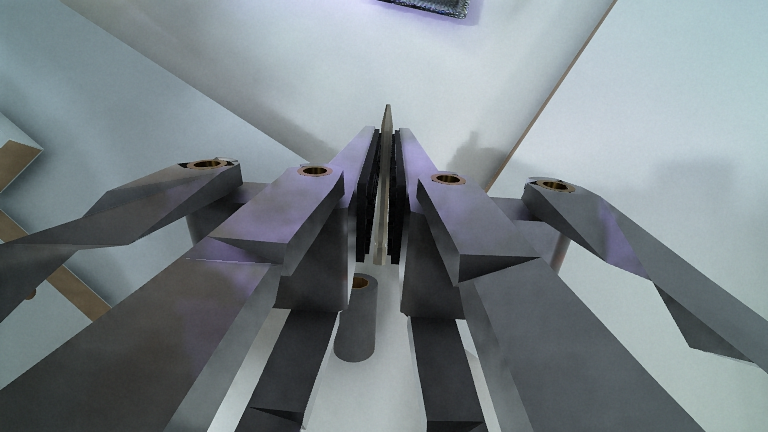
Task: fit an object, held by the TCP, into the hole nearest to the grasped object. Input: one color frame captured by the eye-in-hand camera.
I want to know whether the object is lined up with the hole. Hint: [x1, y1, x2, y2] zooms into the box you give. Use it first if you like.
[300, 180, 430, 310]
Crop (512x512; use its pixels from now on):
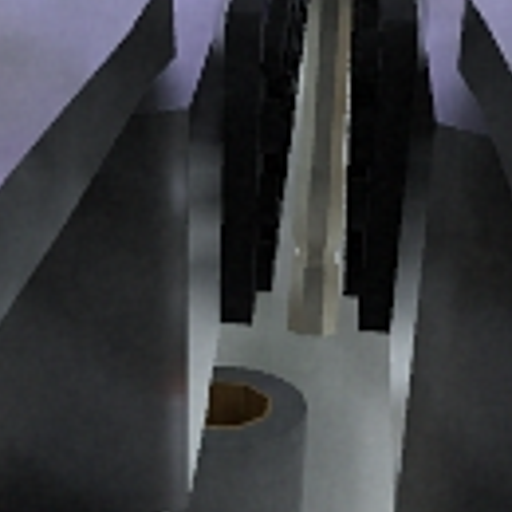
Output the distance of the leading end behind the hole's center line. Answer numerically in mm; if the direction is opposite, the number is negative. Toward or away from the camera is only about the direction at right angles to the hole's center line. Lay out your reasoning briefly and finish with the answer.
Leading end at (311, 327), hole at (221, 403)
Gap along the axis ≈ 11.9 mm
Pushed straight in, it lands at (307, 415)
Its miss has a component of 8.8 px toward the viewer
Scale that way ≈ 3.82 px/mm
Offset = 8.8 / 3.82 = 2.3 mm
So: -2.3
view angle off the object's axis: 70°
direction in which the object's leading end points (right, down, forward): [-0.06, 0.98, 0.18]
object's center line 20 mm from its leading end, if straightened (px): (320, 171)
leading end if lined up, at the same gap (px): (224, 317)
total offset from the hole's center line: 11.0 mm
